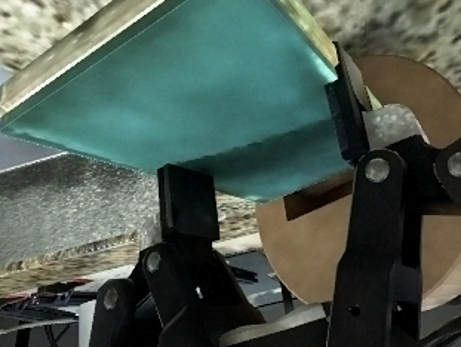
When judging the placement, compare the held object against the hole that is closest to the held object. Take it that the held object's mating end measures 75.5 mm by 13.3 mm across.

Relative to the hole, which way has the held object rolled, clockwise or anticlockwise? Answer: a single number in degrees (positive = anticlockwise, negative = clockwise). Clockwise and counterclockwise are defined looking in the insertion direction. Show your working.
Across its leading end, its midline runs from [261, 192] to [399, 135]
Matched to the hole, that would run from [261, 192] to [399, 136]
So it's rolled about 1° anticlockwise
So: 1
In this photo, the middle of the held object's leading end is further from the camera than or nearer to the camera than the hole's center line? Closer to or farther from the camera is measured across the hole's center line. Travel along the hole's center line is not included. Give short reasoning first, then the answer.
Leading end at [325, 166], hole at [344, 176]
Gap along the axis ≈ 9.8 mm
Pushed straight in, it lands at [337, 170]
Its miss has a component of 9.0 px further from the camera
Scale that way ≈ 1.66 px/mm
Offset = 9.0 / 1.66 = 5.4 mm
So: further
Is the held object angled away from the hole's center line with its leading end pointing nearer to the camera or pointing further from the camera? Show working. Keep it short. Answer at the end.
If it were straight, the held object would be seen about 39° from end-on
It's seen about 28° from end-on
Its back end leans 39 - 28 = 11° nearer to the camera, so its leading end points further from the camera
So: further
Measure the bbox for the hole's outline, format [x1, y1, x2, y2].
[282, 124, 423, 221]
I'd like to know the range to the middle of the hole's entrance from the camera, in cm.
18.4 cm
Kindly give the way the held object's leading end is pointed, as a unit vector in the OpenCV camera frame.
[0.47, 0.27, 0.84]
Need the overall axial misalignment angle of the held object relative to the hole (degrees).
12
